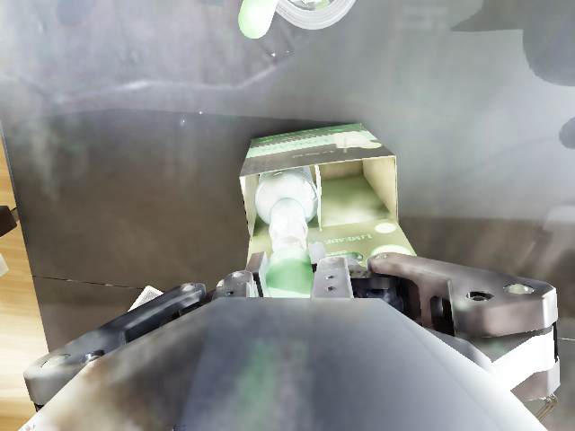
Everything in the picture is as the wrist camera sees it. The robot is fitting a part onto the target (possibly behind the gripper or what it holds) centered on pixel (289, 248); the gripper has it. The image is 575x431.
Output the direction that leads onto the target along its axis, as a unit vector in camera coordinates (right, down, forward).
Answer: [-0.03, -0.46, 0.89]
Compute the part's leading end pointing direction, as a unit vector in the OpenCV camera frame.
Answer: [0.00, -0.17, 0.99]
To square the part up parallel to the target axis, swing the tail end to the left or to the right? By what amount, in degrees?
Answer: right, 0.7 deg
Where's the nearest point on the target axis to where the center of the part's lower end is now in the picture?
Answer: (290, 267)
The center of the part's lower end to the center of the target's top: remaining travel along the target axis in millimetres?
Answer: 19 mm
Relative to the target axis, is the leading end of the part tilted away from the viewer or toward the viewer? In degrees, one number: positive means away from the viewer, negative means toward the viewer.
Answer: 17.7
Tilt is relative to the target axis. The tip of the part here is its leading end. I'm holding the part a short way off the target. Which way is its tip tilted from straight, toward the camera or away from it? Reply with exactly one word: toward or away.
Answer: away
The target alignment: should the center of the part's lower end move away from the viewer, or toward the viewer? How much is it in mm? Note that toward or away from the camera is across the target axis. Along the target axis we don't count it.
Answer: 0 mm
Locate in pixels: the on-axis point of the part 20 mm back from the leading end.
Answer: (290, 281)
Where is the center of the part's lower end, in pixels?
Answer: (290, 267)
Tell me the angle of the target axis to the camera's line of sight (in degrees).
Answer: 33.3 deg
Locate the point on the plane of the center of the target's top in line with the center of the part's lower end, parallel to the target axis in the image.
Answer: (289, 248)
